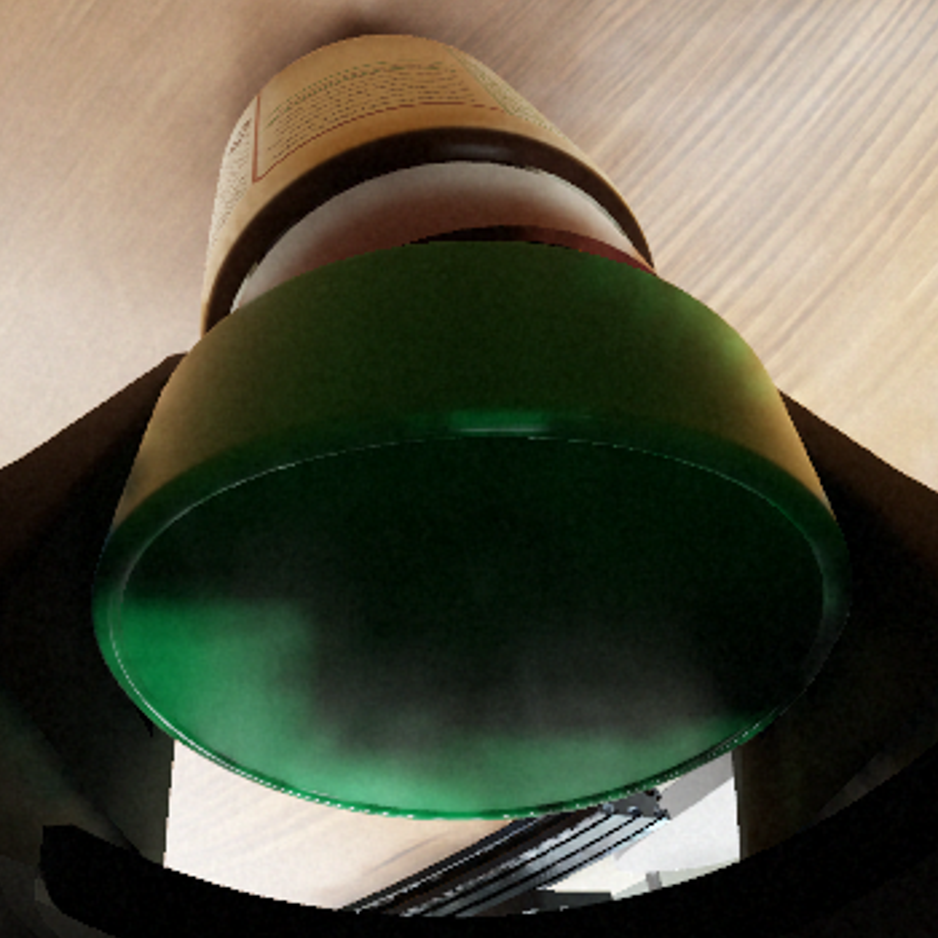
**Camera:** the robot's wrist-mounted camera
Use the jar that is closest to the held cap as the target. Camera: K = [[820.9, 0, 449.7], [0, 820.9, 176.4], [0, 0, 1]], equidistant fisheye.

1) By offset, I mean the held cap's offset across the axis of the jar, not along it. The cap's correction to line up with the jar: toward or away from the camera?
Away
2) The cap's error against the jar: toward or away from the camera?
Toward
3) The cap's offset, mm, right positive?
-3.6 mm
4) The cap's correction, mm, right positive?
3.6 mm
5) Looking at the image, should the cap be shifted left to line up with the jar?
No
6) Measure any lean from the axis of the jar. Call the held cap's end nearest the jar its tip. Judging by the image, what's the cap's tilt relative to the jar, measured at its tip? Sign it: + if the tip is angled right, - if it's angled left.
11.8°
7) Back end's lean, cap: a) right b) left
b
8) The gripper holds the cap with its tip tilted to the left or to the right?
The tip is tilted to the right.
